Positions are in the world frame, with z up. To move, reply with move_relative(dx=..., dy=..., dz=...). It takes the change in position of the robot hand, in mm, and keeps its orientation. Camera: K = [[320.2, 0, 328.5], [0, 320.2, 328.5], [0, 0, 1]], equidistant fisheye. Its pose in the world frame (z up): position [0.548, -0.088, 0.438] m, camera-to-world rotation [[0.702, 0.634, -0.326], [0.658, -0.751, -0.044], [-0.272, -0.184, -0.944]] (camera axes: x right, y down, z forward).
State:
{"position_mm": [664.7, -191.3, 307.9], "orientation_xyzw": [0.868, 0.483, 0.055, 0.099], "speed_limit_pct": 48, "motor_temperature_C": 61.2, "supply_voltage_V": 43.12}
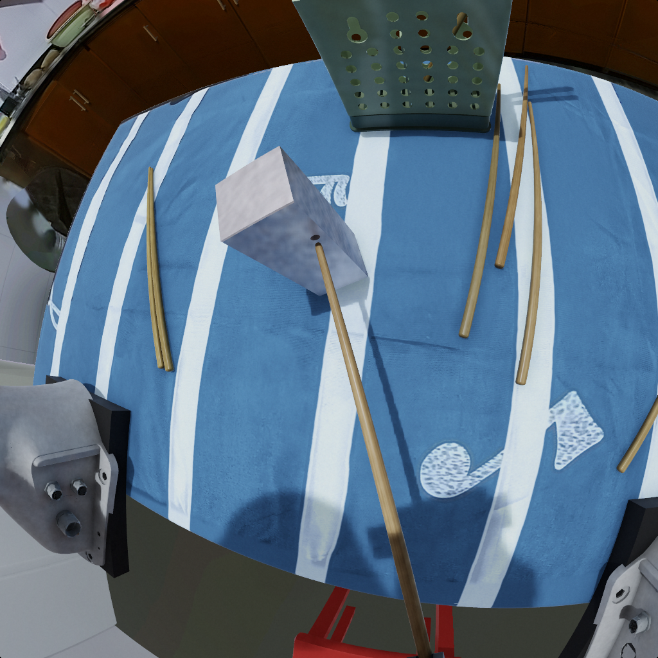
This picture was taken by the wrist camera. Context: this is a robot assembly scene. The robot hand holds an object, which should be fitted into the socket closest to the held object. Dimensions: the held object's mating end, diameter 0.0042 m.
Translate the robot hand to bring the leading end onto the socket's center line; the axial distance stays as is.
move_relative(dx=0.1, dy=0.1, dz=3.3)
